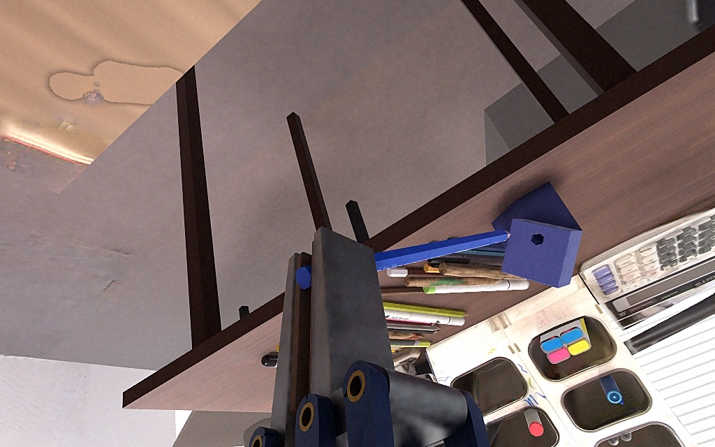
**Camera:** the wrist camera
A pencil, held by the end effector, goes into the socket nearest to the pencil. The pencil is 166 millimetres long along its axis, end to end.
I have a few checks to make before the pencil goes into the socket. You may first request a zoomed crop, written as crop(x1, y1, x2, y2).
crop(460, 170, 560, 270)
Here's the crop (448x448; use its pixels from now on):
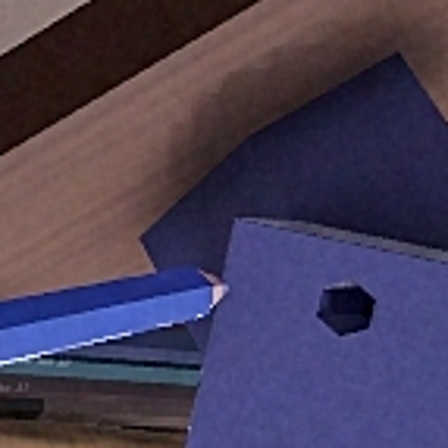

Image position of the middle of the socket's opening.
(345, 308)

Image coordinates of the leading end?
(224, 286)

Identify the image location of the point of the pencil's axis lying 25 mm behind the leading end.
(145, 302)

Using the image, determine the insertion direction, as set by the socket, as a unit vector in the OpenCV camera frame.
[0.65, 0.01, 0.76]

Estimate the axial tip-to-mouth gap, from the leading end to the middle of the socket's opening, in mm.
31.4

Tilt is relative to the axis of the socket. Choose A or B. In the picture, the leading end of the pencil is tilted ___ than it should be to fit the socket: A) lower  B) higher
B

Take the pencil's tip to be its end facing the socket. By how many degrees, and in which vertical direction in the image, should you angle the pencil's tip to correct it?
4.3° down

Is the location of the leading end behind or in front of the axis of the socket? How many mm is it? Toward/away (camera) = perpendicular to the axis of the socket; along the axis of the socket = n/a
5.1 mm behind
